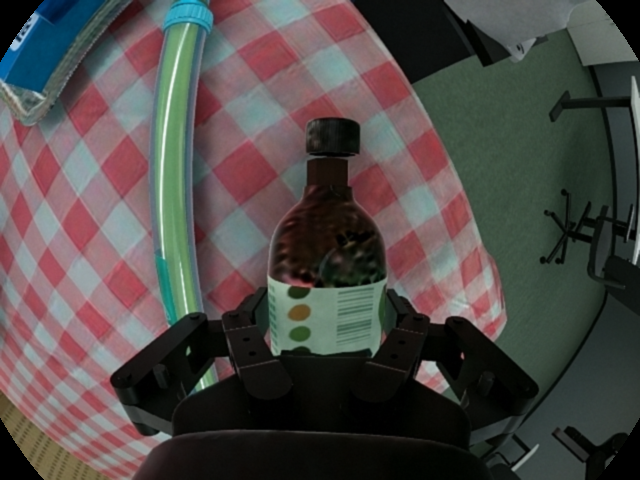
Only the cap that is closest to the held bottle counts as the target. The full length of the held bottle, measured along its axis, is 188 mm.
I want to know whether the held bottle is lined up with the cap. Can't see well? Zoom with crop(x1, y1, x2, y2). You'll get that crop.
crop(210, 70, 420, 280)
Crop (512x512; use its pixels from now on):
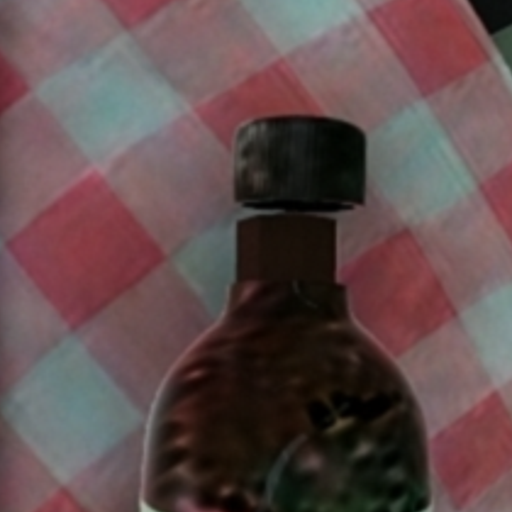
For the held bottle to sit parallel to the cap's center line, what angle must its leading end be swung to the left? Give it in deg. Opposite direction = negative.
-1
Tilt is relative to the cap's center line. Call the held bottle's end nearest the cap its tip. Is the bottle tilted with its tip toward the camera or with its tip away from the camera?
It's tilted 8° with its tip away from the camera.
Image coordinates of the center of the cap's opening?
(298, 206)
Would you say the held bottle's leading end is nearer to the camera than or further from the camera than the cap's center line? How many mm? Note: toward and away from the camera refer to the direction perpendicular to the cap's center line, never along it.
Can't tell exactly from this view: somewhere between 11.0 mm nearer and 11.0 mm further. I'd look again from closer, or from another side.
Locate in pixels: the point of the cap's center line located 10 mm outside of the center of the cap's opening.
(297, 252)
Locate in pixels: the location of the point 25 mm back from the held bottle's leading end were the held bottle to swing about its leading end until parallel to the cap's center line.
(286, 334)
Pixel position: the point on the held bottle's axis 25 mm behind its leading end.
(287, 335)
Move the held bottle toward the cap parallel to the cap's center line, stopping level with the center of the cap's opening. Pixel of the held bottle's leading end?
(288, 207)
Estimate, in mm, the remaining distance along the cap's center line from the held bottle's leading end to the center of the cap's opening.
3.6 mm
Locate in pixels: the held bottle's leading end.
(288, 223)
